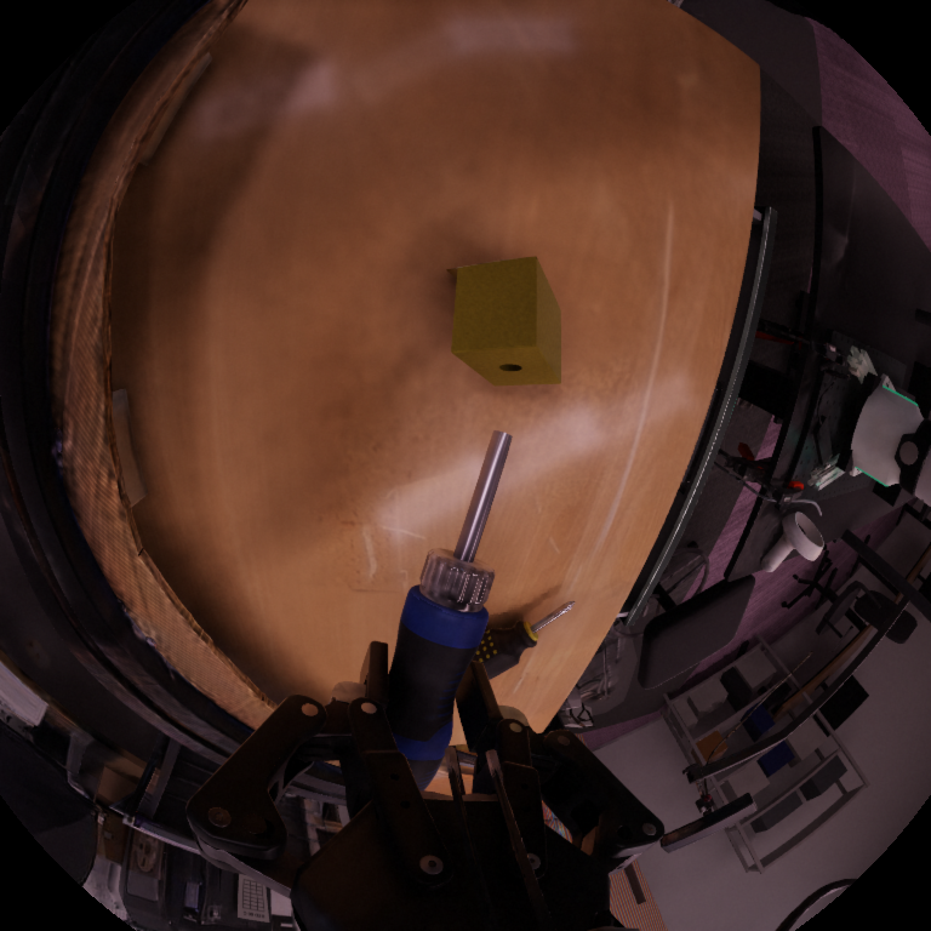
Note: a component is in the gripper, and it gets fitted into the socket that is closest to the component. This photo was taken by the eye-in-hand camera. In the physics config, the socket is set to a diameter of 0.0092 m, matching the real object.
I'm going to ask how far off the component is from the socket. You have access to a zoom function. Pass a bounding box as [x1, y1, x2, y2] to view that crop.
[430, 320, 610, 500]
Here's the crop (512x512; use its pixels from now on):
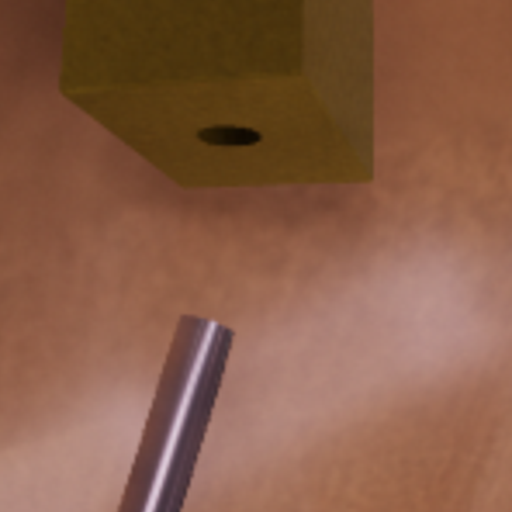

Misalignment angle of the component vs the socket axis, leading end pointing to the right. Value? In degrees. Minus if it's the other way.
14

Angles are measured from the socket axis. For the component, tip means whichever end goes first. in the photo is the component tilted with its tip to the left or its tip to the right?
right

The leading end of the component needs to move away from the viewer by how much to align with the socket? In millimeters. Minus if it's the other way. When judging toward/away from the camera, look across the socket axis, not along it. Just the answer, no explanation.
-4.8

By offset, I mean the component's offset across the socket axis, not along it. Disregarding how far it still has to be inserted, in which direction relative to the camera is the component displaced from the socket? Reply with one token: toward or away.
away

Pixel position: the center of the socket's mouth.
(228, 136)

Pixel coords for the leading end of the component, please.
(207, 324)

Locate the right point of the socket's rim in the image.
(262, 138)

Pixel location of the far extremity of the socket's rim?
(228, 146)

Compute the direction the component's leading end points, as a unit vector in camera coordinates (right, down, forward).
[0.30, -0.95, 0.05]

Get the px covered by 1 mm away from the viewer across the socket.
2.3

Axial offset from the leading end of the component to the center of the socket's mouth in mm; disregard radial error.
25.5 mm

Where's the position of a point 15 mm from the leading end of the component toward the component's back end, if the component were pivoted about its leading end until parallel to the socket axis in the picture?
(201, 433)

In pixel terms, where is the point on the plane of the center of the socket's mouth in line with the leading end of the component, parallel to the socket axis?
(215, 146)
